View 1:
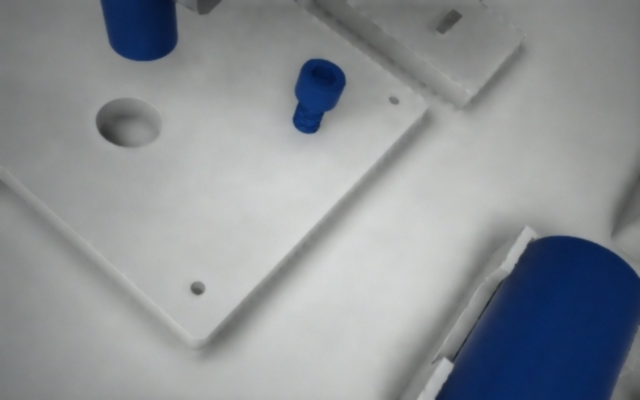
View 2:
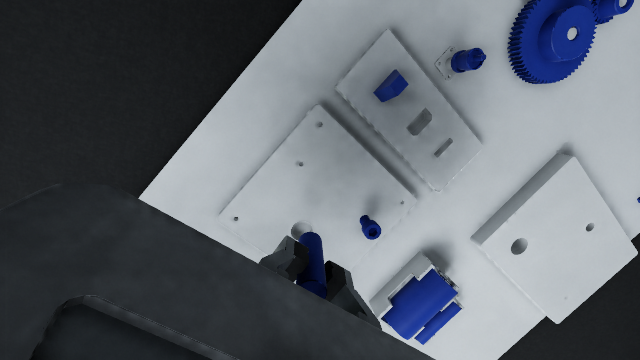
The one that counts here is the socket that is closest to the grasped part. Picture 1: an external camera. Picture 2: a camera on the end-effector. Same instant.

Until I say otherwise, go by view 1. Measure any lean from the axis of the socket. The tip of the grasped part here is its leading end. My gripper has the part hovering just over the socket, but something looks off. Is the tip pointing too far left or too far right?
Too far right.

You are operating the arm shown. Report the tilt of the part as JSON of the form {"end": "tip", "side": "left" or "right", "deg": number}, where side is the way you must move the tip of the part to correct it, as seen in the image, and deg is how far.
{"end": "tip", "side": "left", "deg": 6.7}

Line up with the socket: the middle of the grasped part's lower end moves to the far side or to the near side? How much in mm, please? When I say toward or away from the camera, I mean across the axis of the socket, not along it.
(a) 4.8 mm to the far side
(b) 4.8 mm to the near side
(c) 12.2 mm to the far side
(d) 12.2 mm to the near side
b

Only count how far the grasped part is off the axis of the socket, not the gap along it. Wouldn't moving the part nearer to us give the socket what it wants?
Yes

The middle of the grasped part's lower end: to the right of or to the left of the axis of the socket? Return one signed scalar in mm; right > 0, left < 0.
3.2

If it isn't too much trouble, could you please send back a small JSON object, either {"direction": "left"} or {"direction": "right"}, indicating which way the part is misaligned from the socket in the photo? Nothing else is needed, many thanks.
{"direction": "right"}

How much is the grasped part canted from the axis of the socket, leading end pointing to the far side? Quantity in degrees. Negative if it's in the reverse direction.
0.3

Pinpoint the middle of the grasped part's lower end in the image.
(143, 38)

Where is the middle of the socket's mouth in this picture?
(129, 121)

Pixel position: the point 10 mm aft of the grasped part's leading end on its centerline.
(139, 4)

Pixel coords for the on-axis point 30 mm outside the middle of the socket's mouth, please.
(129, 37)

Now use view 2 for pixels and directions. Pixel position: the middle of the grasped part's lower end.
(310, 242)

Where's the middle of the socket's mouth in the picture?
(302, 231)

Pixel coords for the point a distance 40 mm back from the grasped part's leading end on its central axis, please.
(311, 281)

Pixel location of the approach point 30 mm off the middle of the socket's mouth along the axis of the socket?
(306, 252)

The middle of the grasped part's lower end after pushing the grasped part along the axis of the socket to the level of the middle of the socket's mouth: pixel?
(305, 225)

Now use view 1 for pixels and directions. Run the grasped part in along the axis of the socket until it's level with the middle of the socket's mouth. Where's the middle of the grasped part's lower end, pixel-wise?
(142, 108)
